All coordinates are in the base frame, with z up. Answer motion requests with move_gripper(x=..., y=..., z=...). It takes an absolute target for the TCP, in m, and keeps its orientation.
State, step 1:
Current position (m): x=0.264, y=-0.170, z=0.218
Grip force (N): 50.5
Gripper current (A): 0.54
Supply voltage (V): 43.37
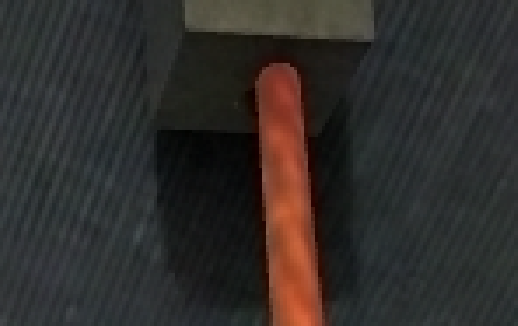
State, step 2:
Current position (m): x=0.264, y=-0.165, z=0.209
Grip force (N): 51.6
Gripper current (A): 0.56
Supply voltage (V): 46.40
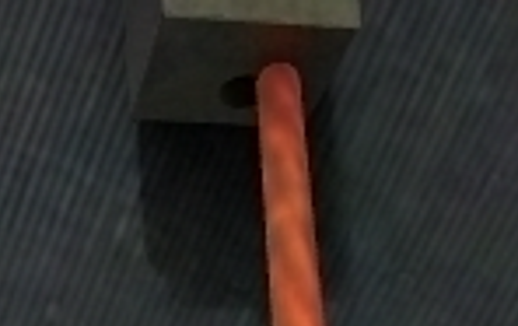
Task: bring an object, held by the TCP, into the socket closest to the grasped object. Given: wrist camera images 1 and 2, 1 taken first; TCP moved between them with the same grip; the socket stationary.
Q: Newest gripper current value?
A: 0.56 A

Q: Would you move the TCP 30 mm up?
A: move_gripper(x=0.264, y=-0.165, z=0.239)

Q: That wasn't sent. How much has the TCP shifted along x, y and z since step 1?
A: x=0.000, y=0.005, z=-0.009
